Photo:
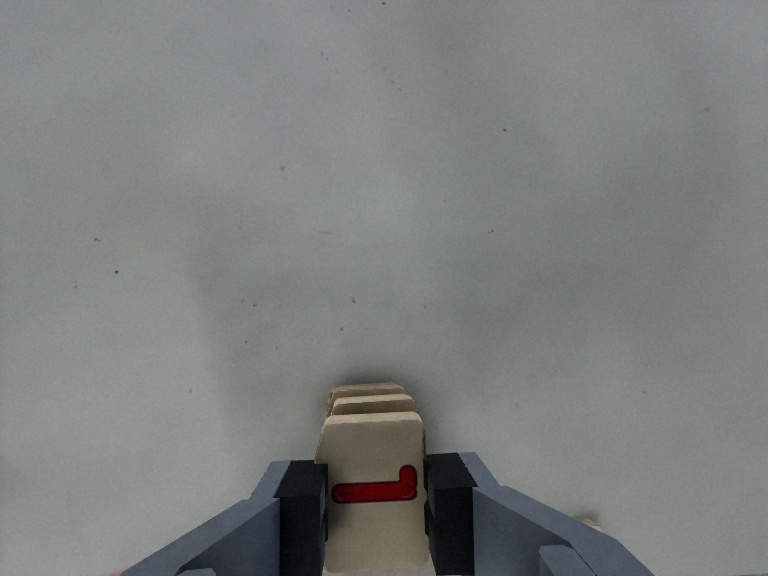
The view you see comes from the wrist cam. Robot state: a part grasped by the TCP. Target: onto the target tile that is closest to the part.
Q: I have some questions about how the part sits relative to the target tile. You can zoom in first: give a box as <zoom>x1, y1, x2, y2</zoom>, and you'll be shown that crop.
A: <zoom>210, 260, 480, 530</zoom>
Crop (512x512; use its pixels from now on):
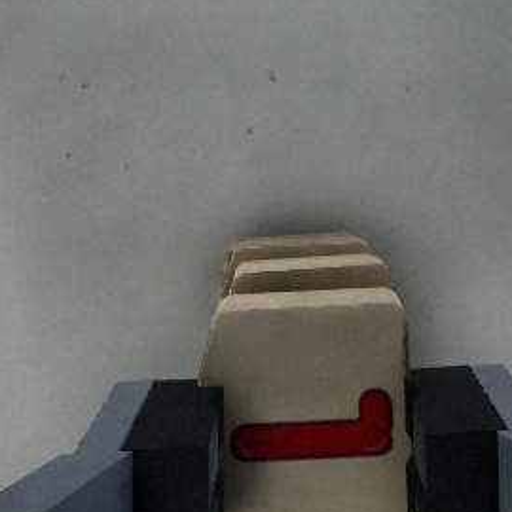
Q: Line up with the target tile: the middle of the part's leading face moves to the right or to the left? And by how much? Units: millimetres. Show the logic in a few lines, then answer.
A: Leading end at [305, 419], target tile at [312, 385]
Gap along the axis ≈ 8.7 mm
Pushed straight on, it lands at [301, 389]
Its miss has a component of 11.6 px to the left
Scale that way ≈ 6.45 px/mm
Offset = 11.6 / 6.45 = 1.8 mm
Final answer: 1.8 mm right
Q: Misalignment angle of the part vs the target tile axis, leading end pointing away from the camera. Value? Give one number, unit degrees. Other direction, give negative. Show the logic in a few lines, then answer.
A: Leading end at [305, 419]
10 mm back along its center line: [307, 467]
If it were straight, that would be at [312, 462]
The difference has a component of 3.9 px further from the camera
At about 8.62 px/mm, that's 3.9 / 8.62 = 0.5 mm
Its rear end leans asin(0.5 / 10) = 3° that way, so its leading end points nearer to the camera
Final answer: -3
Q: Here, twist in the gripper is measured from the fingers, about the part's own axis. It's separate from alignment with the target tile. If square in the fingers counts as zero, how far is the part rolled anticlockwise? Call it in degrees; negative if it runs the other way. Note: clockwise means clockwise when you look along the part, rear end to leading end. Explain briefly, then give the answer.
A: Across its leading end, its midline runs from [205, 425] to [404, 413]
Square in the fingers, that would run from [205, 424] to [404, 414]
So it's rolled about 1° anticlockwise
Final answer: 1
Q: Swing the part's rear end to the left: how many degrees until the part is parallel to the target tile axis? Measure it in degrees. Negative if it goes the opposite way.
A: -5
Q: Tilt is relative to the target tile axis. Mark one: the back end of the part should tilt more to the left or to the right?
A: right
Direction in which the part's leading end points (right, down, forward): [-0.06, 0.06, 1.00]
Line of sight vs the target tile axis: 25°
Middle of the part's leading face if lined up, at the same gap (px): [318, 414]
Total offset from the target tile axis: 1.8 mm
